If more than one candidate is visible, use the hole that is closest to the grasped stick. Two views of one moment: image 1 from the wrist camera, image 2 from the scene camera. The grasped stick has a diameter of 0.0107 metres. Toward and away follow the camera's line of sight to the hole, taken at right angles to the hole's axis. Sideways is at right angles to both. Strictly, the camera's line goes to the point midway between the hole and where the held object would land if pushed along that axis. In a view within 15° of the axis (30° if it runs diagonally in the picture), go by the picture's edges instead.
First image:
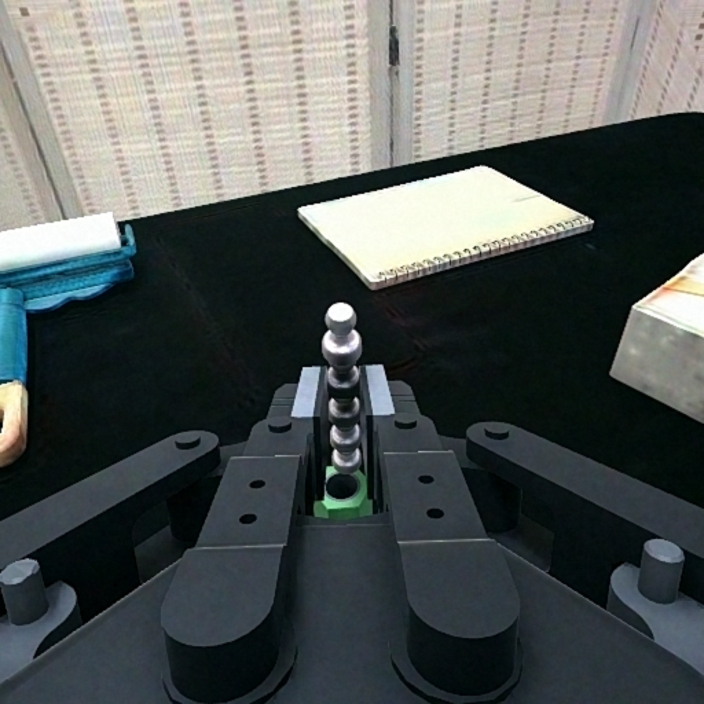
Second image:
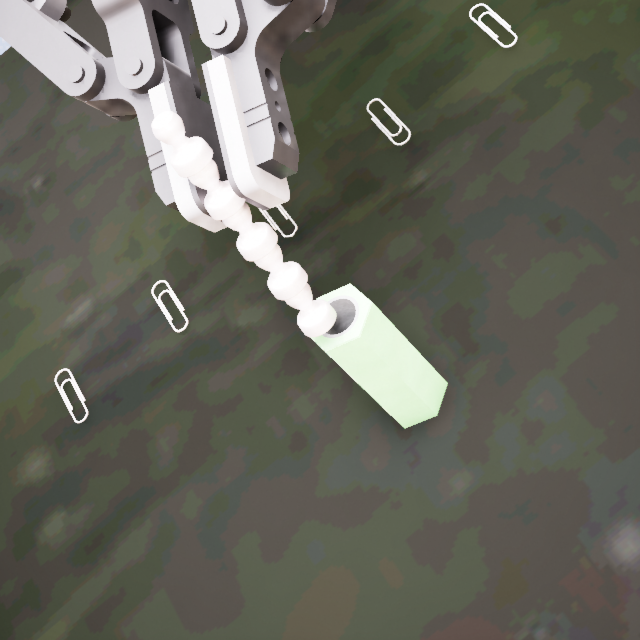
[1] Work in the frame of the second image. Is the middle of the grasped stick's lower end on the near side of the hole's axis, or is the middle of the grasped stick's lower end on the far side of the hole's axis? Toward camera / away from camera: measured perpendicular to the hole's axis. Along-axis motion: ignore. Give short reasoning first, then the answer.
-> The second image: lower end at [320, 323], hole at [337, 316]
The first image: lower end at [346, 461], hole at [341, 485]
Let g be the gap along the axis, d the offset away from the second image's camera, and s the offset to the right in the second image
s ≈ -4.8 mm
In the second image it looks 2.0 mm out along the axis: 0.68 g + 0.74 d + 0.01 s = 2.0
In the first image it looks 8.4 mm out along the axis: 0.62 g - 0.69 d - 0.37 s = 8.4
Solving: g = 6.8 mm, d = -3.5 mm
=> Near side
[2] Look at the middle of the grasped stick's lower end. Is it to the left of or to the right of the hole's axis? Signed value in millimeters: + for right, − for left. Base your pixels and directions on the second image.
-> -4.8
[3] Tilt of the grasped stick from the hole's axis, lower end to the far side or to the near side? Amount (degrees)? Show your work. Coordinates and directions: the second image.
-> If it were straight, the grasped stick would be seen about 43° from end-on
It's seen about 54° from end-on
Its upper end leans 54 - 43 = 11° to the far side, so its lower end points to the near side
=> 11° to the near side
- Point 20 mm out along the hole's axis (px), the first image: [338, 448]
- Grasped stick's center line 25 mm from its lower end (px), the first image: [345, 425]
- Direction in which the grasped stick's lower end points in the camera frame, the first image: [0.01, 0.63, 0.78]
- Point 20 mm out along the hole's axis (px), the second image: [303, 281]
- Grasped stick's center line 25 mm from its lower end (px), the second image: [274, 263]
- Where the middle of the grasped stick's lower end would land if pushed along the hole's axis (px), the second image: [332, 335]
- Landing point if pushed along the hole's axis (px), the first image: [347, 473]
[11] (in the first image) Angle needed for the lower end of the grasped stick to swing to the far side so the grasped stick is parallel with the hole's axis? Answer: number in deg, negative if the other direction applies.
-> -13
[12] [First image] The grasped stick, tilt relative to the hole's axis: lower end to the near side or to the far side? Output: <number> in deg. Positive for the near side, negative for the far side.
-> -13
